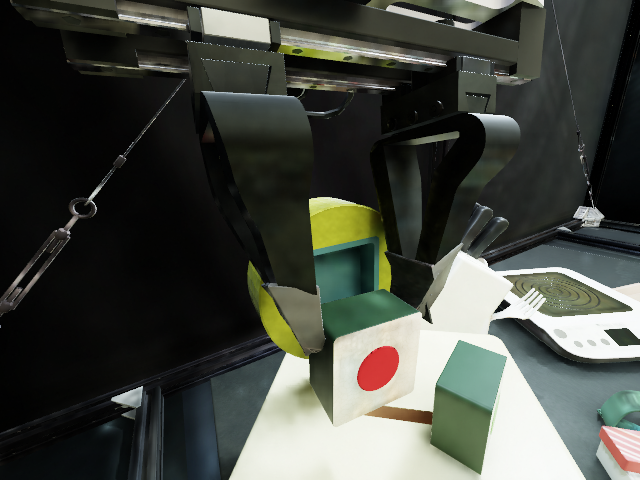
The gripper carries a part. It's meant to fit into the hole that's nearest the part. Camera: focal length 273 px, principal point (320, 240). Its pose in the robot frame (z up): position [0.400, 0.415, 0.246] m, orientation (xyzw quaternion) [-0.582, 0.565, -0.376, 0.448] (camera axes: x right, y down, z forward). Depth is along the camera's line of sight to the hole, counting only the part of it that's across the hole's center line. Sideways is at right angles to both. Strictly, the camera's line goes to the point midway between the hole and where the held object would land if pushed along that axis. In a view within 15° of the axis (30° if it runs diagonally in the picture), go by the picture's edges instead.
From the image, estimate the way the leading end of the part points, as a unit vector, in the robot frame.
[0.87, 0.50, -0.01]
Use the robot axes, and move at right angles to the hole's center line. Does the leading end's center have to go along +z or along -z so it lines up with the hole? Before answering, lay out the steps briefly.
Move toward the bottom of the picture ≈ -14.1 mm, along [-0.40, 0.69, -0.60]
Move to the far side ≈ -2.3 mm, along [0.30, -0.52, -0.80]
z: -14.1 × -0.6 + -2.3 × -0.8 = 10.3 mm
Answer: +z
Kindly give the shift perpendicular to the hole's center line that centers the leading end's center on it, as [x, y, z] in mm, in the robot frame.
[5.0, -8.5, 10.3]
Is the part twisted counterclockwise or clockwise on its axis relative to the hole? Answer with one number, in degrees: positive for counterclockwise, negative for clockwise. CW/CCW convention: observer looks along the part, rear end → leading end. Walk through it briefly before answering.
Across its leading end, its midline runs from (308, 347) to (383, 324)
Matched to the hole, that would run from (308, 350) to (383, 322)
So it's rolled about 3° clockwise
Answer: -3
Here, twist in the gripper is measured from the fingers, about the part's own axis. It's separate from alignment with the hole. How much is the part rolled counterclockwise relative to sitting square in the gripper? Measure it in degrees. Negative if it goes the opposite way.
-2
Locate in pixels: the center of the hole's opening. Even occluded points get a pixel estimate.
(341, 286)
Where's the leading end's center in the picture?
(348, 335)
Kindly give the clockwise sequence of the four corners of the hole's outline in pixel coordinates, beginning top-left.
(302, 258), (374, 242), (374, 310), (308, 332)
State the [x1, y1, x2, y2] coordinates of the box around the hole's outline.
[302, 242, 374, 332]
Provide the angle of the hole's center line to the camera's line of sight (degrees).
40°
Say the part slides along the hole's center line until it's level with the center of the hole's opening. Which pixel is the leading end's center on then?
(325, 310)
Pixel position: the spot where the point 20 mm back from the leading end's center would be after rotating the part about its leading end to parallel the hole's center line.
(377, 366)
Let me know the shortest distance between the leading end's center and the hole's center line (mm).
14.2 mm
